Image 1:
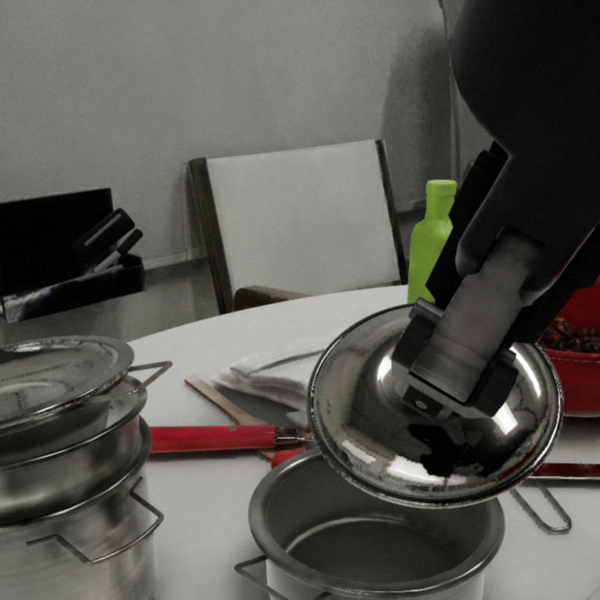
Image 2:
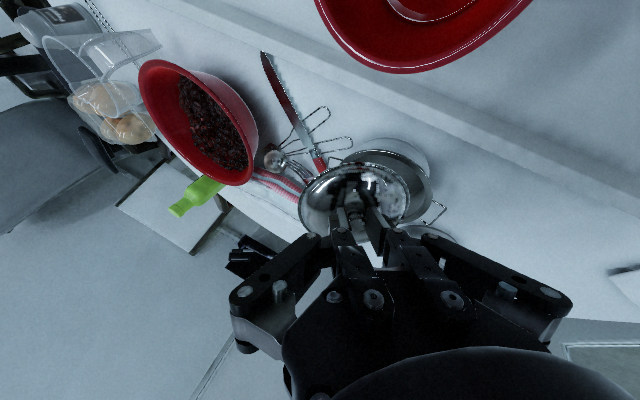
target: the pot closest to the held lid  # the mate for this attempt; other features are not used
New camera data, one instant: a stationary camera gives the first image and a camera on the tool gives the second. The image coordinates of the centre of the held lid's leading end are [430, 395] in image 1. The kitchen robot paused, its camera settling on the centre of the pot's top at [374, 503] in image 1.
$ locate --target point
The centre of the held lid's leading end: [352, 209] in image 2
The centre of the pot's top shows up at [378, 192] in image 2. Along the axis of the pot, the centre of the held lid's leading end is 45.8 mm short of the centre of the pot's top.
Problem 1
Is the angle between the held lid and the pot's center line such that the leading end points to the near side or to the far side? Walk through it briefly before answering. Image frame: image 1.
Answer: If it were straight, the held lid would be seen about 64° from end-on
It's seen about 37° from end-on
Its back end leans 64 - 37 = 27° to the near side, so its leading end points to the far side
=> Far side
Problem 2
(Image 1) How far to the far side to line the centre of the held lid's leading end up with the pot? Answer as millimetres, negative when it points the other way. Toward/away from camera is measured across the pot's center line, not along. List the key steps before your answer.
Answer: Image 1: leading end at [430, 395], pot at [374, 503]
Image 2: leading end at [352, 209], pot at [378, 192]
Let g be the gap along the axis, d the offset away from image 1's camera, and s the offset to the right in image 1
s ≈ 20.3 mm
In image 1 it looks 40.5 mm out along the axis: 0.82 g + 0.57 d - 0.02 s = 40.5
In image 2 it looks -14.9 mm across the axis (right is positive): -0.87 d - 0.49 s = -14.9
Solving: g = 45.9 mm, d = 5.7 mm
=> -5.7
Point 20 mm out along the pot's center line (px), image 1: [374, 459]
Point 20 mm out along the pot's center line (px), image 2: [372, 205]
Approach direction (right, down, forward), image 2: [0.43, -0.67, 0.60]
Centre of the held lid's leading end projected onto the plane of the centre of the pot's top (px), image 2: [367, 177]
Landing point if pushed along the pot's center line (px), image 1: [426, 498]
